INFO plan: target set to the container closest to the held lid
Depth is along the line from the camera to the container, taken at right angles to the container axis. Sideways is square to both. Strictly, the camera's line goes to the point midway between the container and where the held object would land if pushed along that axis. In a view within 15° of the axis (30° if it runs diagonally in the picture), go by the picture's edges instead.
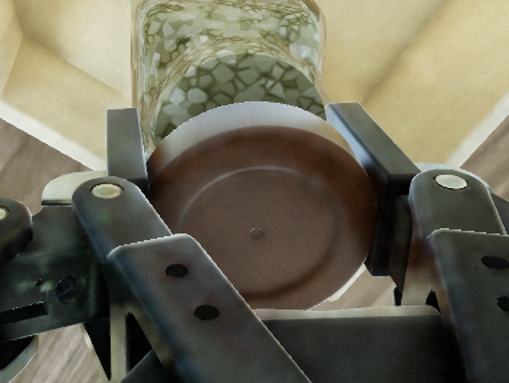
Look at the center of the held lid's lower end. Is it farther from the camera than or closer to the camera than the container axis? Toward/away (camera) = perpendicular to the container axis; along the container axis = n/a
farther

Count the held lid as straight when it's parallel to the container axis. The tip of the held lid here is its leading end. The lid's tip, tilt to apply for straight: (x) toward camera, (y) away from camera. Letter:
y

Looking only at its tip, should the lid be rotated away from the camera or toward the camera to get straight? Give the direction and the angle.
Away from the camera, 4°
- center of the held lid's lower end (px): [247, 201]
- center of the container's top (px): [240, 136]
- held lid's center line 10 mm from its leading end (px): [255, 230]
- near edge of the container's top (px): [211, 53]
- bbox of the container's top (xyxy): [148, 49, 334, 217]
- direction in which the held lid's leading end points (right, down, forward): [0.02, -0.46, 0.89]
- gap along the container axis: 4 mm
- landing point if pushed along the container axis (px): [243, 191]
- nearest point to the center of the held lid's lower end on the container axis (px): [244, 145]
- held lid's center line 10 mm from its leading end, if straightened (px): [255, 227]
